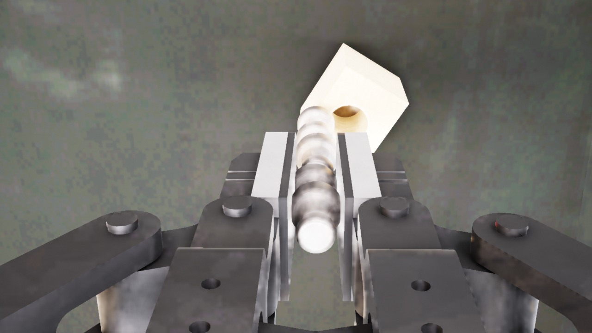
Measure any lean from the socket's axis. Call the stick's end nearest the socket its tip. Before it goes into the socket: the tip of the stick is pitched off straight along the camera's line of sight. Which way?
Away from the lens

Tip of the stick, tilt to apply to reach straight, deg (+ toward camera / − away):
4.1°

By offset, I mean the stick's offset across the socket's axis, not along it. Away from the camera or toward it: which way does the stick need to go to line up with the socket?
away

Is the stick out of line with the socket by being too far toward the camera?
Yes

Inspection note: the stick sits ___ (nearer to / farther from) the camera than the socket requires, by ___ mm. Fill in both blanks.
Nearer to, 1 mm

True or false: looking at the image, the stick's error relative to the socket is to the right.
False

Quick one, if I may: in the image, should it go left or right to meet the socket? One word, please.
right

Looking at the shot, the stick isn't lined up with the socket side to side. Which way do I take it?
Right
